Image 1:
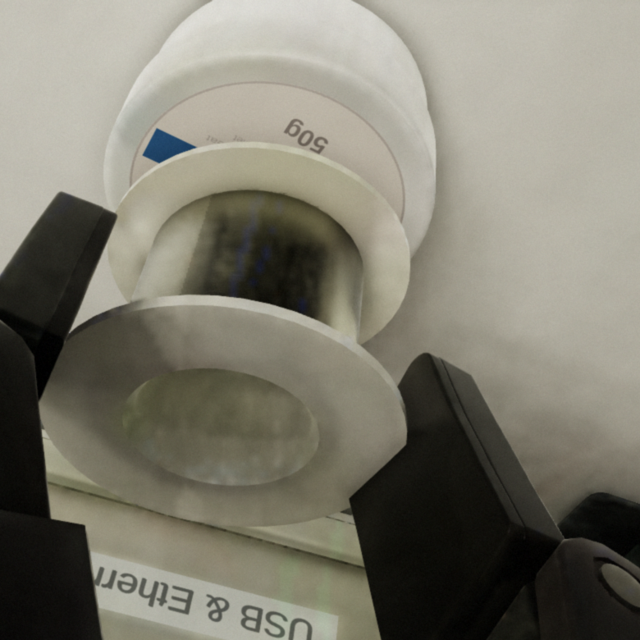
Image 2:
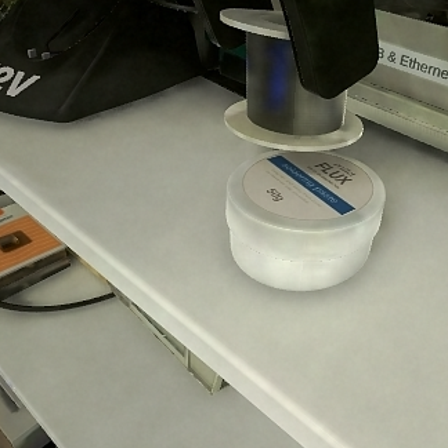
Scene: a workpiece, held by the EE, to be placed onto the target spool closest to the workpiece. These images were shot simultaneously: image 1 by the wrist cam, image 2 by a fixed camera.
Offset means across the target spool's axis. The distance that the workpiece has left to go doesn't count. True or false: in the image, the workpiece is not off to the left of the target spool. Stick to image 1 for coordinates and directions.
True

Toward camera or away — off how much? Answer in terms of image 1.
10.0 mm toward the camera.

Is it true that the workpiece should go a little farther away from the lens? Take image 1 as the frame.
Yes

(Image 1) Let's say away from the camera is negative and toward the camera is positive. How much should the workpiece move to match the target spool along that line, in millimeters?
-10.0 mm
